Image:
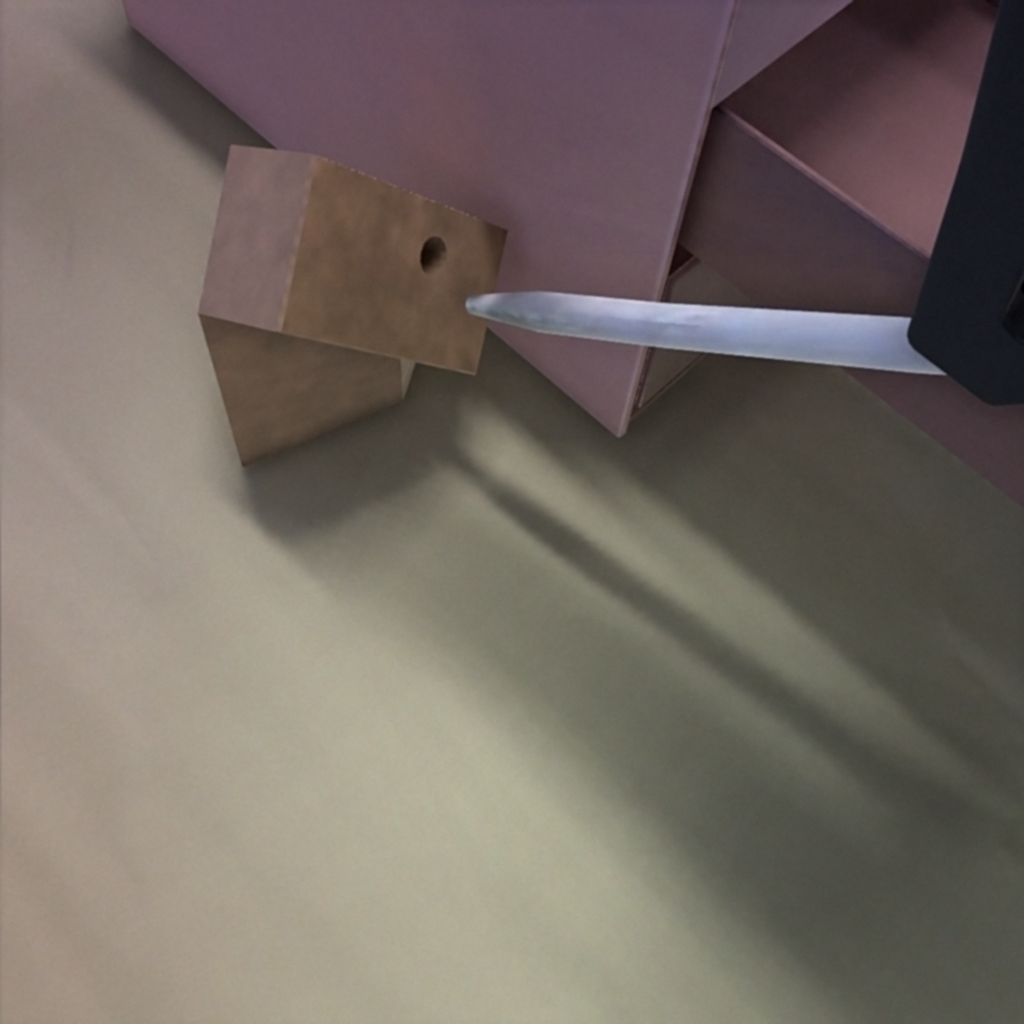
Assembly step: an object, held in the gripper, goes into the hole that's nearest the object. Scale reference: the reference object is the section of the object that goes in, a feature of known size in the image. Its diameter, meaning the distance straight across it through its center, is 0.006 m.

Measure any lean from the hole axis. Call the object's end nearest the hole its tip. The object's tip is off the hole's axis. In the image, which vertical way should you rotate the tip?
Up
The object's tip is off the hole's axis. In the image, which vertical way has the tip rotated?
Down
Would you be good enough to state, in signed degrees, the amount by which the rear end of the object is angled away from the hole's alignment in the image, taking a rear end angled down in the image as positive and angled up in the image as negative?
-4.4°
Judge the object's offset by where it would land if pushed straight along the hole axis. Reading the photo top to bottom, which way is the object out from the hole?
Toward the bottom
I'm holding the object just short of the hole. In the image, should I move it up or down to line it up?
up
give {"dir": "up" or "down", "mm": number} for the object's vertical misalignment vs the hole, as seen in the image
{"dir": "down", "mm": 6.9}
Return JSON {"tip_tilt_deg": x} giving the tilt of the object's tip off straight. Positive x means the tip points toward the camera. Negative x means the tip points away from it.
{"tip_tilt_deg": -3.7}
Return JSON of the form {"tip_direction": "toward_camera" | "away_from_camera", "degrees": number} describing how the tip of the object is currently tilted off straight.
{"tip_direction": "away_from_camera", "degrees": 3.7}
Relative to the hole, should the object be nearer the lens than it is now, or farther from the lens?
Nearer
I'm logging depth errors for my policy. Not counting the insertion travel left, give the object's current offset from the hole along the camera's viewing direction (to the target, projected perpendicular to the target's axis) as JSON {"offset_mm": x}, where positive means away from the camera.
{"offset_mm": 4.3}
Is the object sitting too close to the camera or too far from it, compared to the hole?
Too far
